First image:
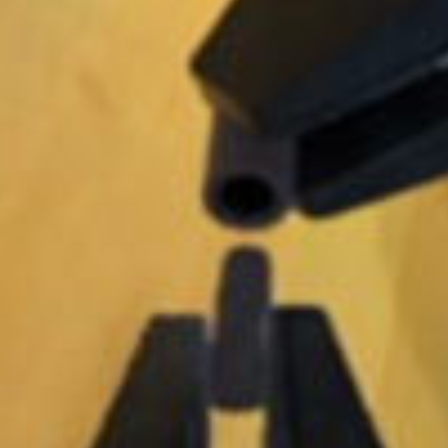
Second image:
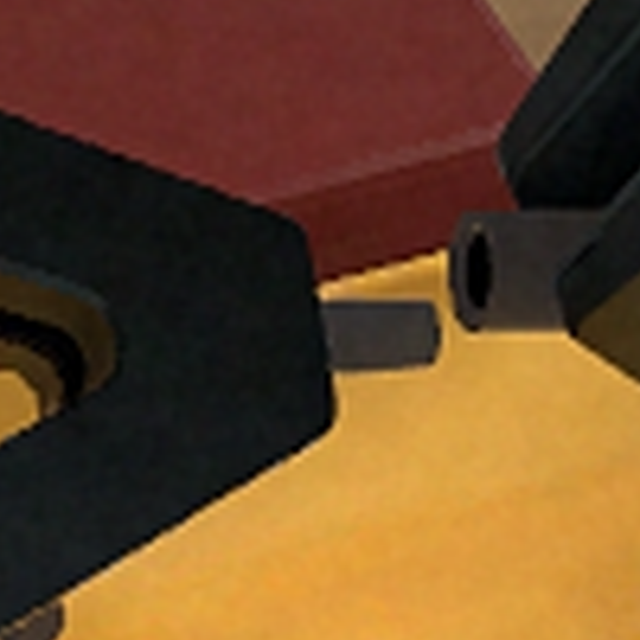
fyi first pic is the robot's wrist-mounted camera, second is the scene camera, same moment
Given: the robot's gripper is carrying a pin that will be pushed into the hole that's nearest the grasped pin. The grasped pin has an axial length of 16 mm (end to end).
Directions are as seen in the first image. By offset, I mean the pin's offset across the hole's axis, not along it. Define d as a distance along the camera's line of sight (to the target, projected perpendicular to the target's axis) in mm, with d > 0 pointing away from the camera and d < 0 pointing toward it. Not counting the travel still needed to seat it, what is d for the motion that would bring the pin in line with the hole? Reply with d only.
-4.3
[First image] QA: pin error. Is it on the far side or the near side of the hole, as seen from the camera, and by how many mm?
Far side, 4.3 mm
